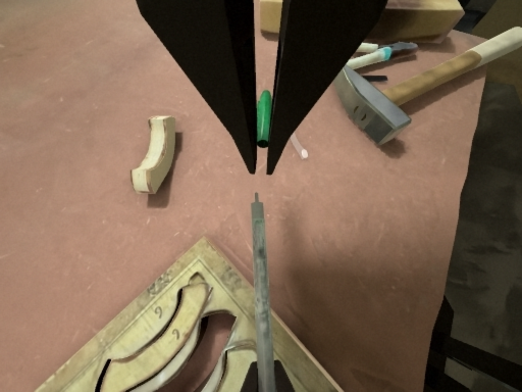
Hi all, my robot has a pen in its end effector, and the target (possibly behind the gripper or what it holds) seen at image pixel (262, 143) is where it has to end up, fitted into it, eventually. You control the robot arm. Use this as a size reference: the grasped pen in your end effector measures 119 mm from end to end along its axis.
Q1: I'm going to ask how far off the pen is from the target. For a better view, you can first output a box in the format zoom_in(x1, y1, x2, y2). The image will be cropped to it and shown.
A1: zoom_in(190, 120, 350, 280)
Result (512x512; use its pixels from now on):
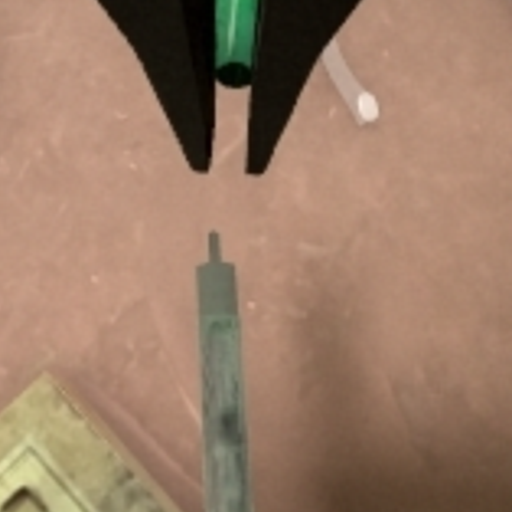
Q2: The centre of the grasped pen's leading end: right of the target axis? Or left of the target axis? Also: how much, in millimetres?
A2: Left, 2.0 mm
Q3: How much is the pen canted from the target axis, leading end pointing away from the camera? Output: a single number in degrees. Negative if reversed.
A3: 0
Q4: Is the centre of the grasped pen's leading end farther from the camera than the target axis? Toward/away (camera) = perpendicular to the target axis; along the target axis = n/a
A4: Yes
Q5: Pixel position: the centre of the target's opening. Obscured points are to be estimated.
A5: [234, 75]
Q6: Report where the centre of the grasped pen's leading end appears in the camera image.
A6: [213, 231]
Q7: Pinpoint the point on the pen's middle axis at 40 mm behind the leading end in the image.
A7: [226, 462]
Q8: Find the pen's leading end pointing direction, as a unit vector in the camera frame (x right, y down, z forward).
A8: [-0.06, -0.94, 0.34]
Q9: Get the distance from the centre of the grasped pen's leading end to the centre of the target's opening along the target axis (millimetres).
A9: 33.8 mm
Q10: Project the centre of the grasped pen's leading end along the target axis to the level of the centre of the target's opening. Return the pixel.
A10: [224, 80]
